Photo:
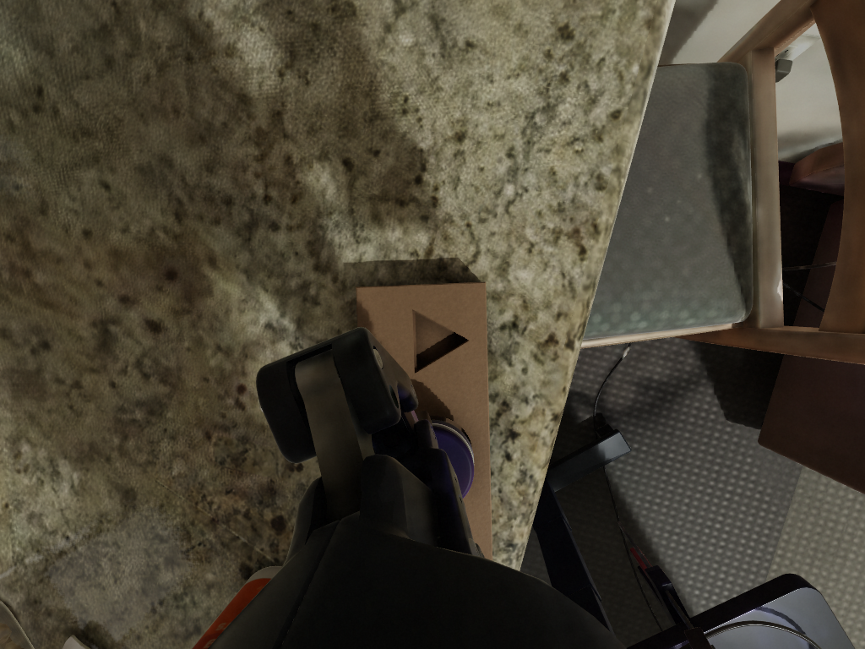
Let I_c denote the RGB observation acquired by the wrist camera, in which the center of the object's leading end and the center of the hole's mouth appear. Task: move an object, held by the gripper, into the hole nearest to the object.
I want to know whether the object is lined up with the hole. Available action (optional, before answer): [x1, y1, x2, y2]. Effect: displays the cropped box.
[370, 380, 510, 520]
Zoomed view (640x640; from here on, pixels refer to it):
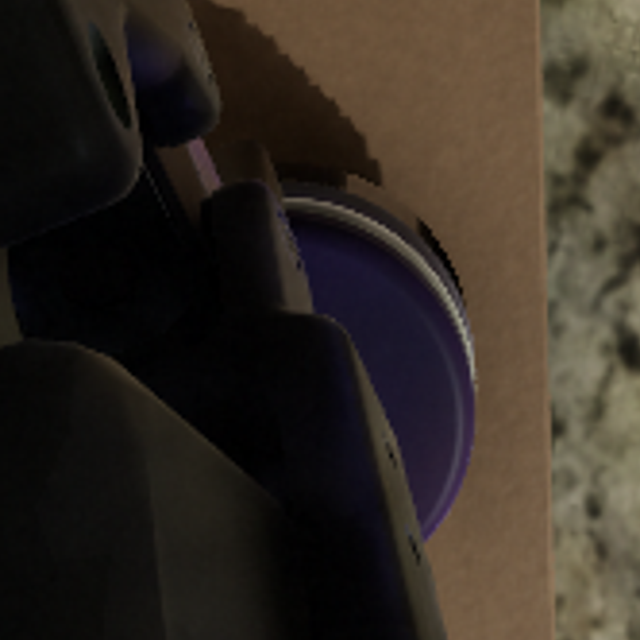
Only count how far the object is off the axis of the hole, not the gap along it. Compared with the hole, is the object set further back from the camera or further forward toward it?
Further forward
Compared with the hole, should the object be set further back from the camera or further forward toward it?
Further back
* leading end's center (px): (294, 358)
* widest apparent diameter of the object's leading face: 364 px
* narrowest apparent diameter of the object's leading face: 347 px
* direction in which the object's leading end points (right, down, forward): [0.10, -0.03, 0.99]
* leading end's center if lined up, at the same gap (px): (285, 382)
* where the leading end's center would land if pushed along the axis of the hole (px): (306, 309)
